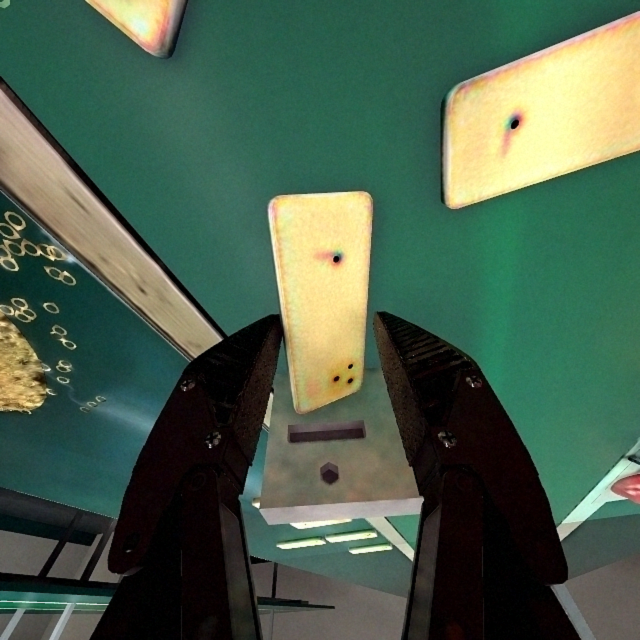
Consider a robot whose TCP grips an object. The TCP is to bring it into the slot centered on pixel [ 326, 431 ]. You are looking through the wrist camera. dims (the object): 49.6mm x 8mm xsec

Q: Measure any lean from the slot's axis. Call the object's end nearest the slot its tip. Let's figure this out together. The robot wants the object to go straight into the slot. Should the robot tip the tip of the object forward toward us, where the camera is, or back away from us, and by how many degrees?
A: Back away from us, 9 degrees.
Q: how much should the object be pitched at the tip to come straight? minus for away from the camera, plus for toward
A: -9°
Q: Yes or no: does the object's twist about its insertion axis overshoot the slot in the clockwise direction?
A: No
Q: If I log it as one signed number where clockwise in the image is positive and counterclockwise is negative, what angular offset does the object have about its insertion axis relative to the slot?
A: -24°
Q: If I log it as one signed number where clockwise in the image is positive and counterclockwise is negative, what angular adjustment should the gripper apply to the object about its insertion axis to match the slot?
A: 24°
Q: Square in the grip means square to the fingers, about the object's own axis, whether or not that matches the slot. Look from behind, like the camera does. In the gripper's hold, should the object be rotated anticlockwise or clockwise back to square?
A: It should be rotated clockwise by 28 degrees.
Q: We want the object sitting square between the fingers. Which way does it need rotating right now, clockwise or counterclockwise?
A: It needs rotating clockwise, by 28°.
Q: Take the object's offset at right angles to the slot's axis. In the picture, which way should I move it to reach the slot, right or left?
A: left
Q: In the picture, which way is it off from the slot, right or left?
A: right
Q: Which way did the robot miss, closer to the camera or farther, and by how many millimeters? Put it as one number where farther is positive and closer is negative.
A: +9.9 mm
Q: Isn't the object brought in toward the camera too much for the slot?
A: No
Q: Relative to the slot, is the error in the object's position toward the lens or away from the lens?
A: Away from the lens
